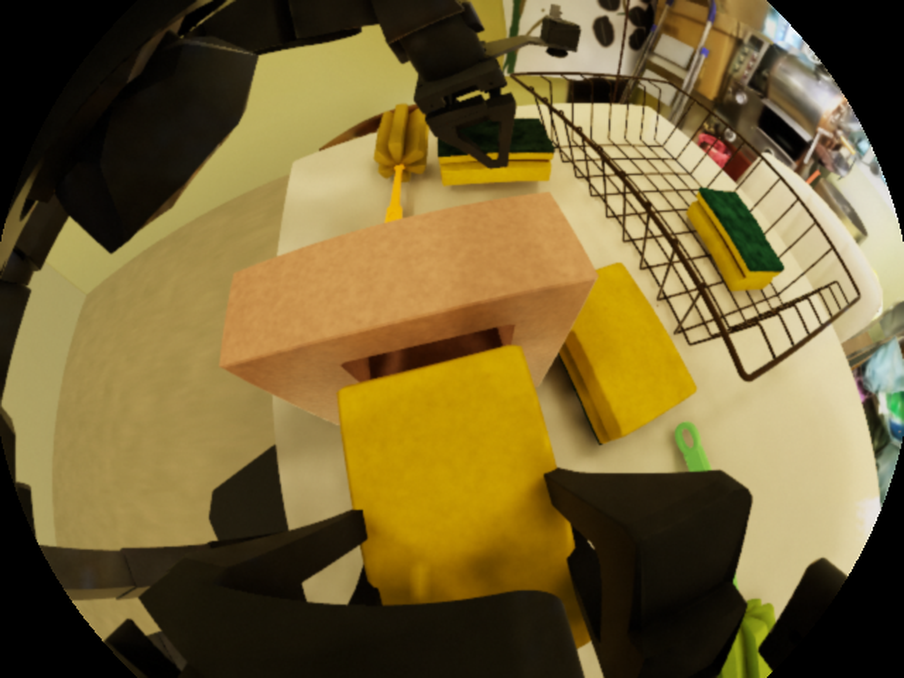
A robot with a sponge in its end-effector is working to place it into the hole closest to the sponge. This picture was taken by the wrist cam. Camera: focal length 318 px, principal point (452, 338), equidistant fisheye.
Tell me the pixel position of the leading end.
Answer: (435, 380)
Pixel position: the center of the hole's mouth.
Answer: (433, 364)
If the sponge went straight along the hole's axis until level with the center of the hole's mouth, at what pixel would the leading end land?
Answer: (431, 358)
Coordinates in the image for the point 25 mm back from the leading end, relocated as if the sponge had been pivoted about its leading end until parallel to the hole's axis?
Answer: (449, 445)
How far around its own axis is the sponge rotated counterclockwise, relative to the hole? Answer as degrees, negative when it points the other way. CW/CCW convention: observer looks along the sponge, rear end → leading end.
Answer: 5
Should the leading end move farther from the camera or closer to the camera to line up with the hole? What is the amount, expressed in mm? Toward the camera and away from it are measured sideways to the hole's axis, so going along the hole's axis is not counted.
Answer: 6 mm farther
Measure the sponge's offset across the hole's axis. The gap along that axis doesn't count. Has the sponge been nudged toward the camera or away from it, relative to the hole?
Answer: Toward it
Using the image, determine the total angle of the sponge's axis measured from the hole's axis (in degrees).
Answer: 1
